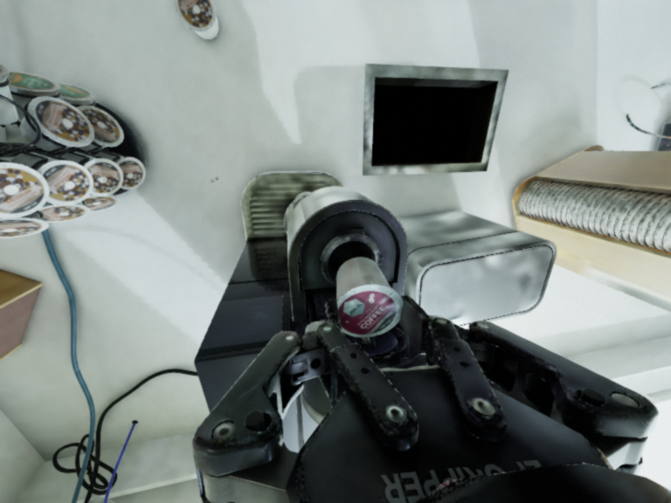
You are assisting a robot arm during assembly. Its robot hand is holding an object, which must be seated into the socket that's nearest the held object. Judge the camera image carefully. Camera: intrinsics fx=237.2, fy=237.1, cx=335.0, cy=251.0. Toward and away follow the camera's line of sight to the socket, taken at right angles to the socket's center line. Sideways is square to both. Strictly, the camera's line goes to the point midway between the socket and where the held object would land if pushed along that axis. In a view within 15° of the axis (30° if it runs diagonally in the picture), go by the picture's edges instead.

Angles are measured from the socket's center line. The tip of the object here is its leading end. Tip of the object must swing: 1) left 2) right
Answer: 1
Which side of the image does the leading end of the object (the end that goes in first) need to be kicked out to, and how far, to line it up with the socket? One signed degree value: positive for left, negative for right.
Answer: 9°
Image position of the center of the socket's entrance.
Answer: (351, 263)
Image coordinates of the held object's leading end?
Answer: (358, 275)
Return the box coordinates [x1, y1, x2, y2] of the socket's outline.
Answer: [328, 240, 375, 285]
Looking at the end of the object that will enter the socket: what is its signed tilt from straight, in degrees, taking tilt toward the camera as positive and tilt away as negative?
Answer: 3°
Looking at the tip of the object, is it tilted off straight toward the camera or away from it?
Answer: Toward
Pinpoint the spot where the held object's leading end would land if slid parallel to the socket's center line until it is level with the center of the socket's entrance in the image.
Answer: (351, 263)
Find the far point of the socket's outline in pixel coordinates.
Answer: (362, 281)
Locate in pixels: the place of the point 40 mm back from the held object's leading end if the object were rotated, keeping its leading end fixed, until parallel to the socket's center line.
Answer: (374, 302)
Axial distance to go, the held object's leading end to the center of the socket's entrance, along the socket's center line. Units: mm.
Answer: 22.7 mm
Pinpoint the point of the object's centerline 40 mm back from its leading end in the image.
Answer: (367, 308)
